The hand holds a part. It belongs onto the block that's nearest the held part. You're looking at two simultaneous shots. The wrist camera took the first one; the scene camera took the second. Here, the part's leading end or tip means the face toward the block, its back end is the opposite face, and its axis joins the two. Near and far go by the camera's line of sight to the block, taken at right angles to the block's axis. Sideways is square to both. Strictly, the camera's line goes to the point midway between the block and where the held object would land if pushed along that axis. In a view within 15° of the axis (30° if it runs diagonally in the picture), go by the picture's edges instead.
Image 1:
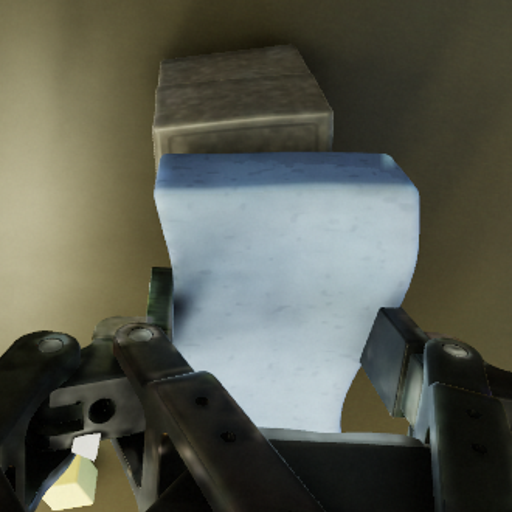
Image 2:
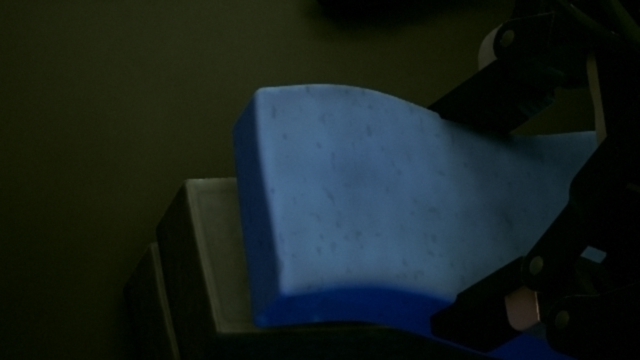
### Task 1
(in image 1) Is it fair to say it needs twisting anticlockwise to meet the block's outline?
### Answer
Yes

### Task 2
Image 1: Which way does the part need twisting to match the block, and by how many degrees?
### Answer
Counterclockwise, 9°

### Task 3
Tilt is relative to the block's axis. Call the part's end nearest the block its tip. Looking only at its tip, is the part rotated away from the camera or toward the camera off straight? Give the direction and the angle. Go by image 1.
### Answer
Away from the camera, 3°

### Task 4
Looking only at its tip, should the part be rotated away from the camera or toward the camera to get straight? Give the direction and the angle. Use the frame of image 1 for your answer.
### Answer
Toward the camera, 3°

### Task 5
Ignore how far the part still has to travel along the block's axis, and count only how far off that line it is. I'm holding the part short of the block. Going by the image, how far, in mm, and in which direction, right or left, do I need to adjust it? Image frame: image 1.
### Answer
2.6 mm, left

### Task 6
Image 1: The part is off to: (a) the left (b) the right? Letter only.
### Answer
b

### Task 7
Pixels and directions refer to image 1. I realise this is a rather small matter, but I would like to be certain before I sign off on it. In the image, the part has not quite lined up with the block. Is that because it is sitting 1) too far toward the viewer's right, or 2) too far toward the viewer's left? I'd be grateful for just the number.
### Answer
1
